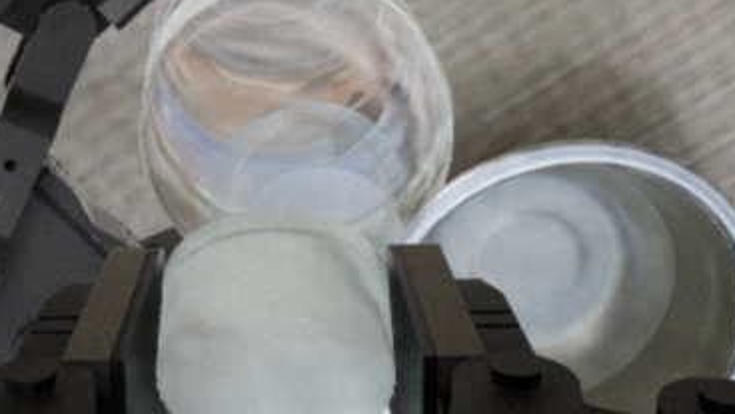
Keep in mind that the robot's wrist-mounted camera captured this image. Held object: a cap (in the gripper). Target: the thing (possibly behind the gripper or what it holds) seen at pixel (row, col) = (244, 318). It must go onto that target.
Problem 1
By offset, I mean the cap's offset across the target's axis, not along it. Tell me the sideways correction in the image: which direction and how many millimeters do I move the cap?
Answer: Right, 7 mm
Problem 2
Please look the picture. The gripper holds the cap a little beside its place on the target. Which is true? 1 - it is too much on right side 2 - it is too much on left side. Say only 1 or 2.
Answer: 2
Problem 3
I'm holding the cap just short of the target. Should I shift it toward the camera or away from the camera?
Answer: I should shift it away from the camera.
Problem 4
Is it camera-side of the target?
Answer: Yes.
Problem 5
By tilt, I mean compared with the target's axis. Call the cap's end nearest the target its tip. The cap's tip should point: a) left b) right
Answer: a
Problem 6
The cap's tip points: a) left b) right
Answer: b
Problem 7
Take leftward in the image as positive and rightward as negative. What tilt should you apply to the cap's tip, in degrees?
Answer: 6.6°
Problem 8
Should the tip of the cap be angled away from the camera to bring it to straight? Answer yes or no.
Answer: yes
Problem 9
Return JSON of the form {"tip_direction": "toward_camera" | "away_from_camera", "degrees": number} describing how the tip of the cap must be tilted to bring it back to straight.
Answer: {"tip_direction": "away_from_camera", "degrees": 19.5}
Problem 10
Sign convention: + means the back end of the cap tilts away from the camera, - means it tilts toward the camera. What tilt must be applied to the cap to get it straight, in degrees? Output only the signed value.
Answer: -19.5
